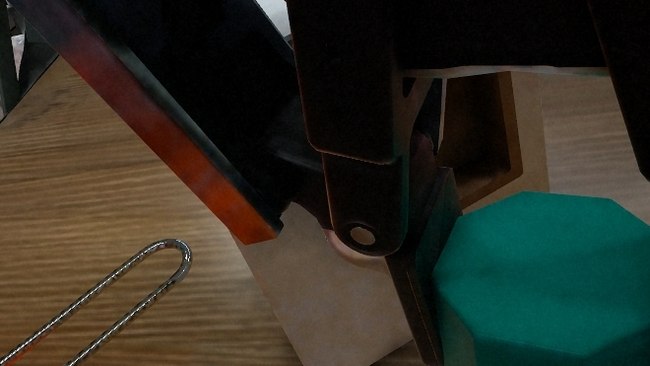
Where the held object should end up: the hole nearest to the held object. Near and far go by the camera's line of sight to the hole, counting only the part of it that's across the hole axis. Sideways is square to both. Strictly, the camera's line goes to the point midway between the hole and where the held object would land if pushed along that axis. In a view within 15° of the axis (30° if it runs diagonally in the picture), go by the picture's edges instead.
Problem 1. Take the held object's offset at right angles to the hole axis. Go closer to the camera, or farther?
Closer.
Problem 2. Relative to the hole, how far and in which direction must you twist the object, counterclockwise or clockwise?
Twist it 6° counterclockwise.
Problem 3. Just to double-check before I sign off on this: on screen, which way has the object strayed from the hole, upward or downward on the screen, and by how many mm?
Downward, 13 mm
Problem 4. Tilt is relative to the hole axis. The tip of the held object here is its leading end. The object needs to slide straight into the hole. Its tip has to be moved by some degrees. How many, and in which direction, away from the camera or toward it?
7 degrees, toward the camera.
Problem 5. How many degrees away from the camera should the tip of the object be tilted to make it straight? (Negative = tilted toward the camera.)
-7°
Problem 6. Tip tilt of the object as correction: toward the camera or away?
As correction, the tip should be tilted 7° toward the camera.
